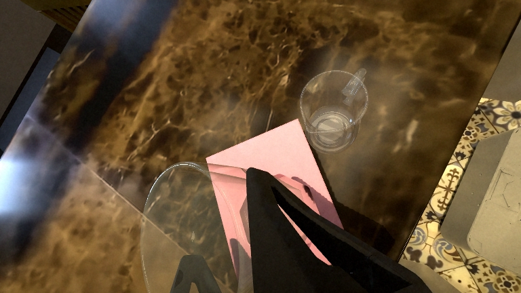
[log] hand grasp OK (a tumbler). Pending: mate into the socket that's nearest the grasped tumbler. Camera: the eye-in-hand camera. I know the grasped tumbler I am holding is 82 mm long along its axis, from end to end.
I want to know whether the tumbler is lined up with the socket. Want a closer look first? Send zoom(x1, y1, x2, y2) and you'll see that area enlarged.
zoom(150, 43, 400, 293)
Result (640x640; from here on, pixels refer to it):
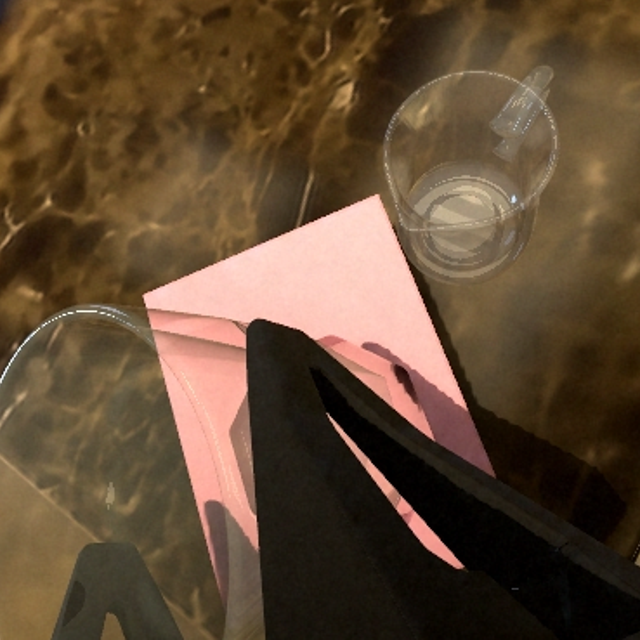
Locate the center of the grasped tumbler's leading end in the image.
[319, 445]
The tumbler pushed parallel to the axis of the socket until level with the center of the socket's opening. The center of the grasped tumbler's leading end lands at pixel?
[337, 436]
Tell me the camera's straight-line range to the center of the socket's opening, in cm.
19.9 cm
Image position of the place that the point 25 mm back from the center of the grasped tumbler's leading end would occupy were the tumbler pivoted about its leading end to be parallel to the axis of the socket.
[296, 457]
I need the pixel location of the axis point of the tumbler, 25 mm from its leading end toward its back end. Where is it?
[267, 461]
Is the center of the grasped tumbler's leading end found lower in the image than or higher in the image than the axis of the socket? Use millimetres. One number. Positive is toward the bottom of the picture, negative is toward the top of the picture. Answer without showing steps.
-2.1
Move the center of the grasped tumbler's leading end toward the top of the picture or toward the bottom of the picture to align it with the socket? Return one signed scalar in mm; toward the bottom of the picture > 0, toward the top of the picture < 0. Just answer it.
2.1
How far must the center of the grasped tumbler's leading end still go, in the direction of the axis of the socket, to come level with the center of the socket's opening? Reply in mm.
Hard to tell from nearly end-on: roughly 19 to 40 mm. A side view would settle it.
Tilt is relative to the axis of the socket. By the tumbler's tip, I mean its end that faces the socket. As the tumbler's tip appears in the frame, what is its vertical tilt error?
Tip tilted up
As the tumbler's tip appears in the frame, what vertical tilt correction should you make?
Tip tilted down
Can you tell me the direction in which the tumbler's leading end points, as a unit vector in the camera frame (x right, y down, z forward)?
[0.60, 0.10, 0.79]
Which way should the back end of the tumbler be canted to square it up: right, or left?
It should be canted right.
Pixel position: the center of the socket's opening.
[327, 442]
